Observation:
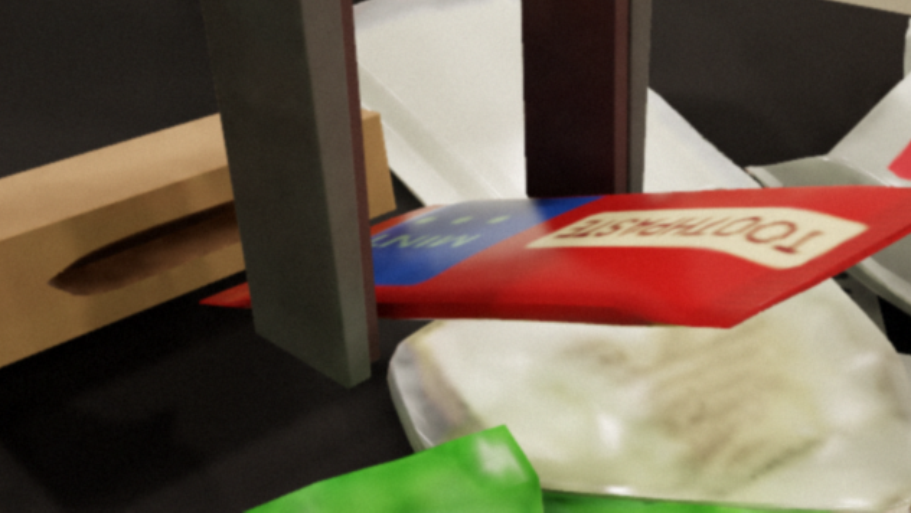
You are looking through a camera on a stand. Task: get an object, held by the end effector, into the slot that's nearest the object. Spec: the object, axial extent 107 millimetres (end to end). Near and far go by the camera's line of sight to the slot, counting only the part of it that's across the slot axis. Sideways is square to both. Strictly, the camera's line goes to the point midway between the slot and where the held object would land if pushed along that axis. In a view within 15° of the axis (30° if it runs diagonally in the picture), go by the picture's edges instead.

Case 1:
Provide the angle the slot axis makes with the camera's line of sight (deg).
29°
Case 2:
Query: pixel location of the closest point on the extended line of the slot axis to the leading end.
(278, 273)
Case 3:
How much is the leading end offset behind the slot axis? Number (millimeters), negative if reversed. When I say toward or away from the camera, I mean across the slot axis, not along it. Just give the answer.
6.7
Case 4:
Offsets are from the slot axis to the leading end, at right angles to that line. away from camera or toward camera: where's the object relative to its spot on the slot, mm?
away from camera, 6.7 mm
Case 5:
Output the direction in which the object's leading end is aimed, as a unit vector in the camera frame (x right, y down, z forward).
[-0.72, 0.09, 0.68]
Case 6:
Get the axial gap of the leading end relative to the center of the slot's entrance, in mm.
30.6 mm
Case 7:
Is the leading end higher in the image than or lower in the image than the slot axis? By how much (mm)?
Higher, 6.2 mm
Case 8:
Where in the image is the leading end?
(325, 250)
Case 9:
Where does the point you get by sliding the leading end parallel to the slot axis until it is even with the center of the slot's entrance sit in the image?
(235, 217)
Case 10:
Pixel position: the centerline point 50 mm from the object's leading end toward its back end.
(529, 247)
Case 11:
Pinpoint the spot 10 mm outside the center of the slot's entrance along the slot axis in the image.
(217, 248)
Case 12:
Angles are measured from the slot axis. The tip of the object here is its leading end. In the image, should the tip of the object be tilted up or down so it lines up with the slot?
up
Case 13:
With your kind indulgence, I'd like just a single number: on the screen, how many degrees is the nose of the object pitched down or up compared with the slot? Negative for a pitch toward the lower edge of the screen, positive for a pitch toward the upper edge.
-11°
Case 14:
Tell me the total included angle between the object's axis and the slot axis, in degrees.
12°
